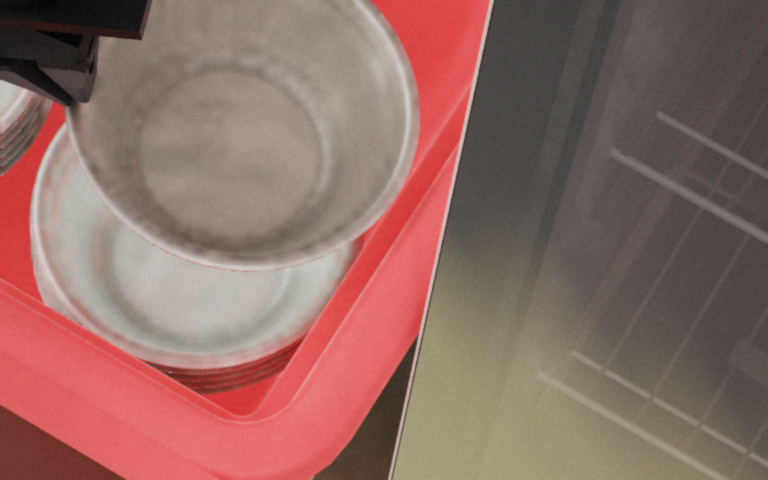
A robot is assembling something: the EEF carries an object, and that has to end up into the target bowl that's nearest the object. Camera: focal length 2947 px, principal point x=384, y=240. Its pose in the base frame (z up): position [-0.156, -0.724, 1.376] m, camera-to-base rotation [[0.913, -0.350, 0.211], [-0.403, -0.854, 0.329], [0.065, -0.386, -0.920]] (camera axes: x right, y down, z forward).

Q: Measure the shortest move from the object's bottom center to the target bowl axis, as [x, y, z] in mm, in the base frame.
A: [-13.4, -2.3, 0.0]
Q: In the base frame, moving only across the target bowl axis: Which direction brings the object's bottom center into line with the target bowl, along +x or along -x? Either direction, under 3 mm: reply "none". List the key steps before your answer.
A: Move right ≈ -11.3 mm, along [0.91, -0.41, 0.00]
Move to the far side ≈ -7.6 mm, along [0.41, 0.91, 0.00]
x: -11.3 × 0.91 + -7.6 × 0.41 = -13.4 mm
So: -x
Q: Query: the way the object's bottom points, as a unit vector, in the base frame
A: [-0.09, 0.06, -0.99]
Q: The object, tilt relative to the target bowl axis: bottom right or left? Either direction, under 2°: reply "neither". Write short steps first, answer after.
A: Bottom at x=228, y=154
50 mm back along its center line: x=242, y=107
If it were straight, that would be at x=230, y=104
The difference has a component of 12.6 px right
At about 2.42 px/mm, that's 12.6 / 2.42 = 5.2 mm
Its back end leans asin(5.2 / 50) = 6° that way, so its bottom points left
So: left
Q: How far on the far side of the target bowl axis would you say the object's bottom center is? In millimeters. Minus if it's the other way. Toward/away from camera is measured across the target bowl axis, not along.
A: 7.6
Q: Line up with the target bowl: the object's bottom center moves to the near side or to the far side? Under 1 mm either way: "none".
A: near side
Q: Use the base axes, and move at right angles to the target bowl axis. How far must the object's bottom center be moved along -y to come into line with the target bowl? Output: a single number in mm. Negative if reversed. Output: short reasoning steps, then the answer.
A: Move right ≈ -11.3 mm, along [0.91, -0.41, 0.00]
Move to the far side ≈ -7.6 mm, along [0.41, 0.91, 0.00]
y: -11.3 × -0.41 + -7.6 × 0.91 = -2.3 mm
So: 2.3
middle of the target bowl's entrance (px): x=200, y=210
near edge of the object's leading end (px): x=225, y=250
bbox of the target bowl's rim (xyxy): [45, 72, 354, 354]
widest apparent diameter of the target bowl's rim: 309 px
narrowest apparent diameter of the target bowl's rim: 281 px
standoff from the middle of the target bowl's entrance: 44.2 mm
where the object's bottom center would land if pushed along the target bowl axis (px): x=226, y=195
